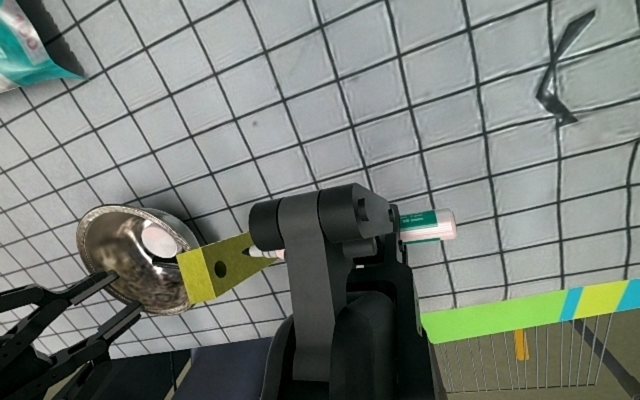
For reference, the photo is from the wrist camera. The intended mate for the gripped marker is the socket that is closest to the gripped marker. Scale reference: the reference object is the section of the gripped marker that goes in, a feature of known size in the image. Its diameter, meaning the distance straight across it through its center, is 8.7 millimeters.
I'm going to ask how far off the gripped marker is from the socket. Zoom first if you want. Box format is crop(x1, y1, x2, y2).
crop(180, 210, 280, 310)
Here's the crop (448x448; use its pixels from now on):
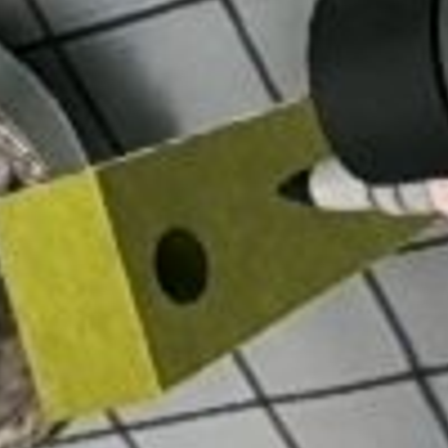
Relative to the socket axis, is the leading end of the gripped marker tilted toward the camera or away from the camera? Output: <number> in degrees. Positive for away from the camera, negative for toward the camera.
+1
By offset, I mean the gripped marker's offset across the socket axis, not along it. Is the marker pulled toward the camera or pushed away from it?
pulled
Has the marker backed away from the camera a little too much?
No
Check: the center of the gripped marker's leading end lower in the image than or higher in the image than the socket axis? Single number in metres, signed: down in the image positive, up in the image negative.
-0.0070
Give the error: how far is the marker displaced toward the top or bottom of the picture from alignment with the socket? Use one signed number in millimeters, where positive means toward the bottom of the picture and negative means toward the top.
-7.0 mm
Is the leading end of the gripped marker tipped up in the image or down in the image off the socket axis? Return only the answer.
up
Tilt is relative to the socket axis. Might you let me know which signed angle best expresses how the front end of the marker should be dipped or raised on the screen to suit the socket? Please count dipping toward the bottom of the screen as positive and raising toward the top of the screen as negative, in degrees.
+7°
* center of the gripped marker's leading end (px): (279, 191)
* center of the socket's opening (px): (182, 265)
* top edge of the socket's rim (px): (173, 226)
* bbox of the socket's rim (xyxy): [154, 226, 208, 304]
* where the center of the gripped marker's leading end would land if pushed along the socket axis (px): (150, 228)
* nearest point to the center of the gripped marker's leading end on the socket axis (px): (308, 230)
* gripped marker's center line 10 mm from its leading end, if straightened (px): (334, 175)
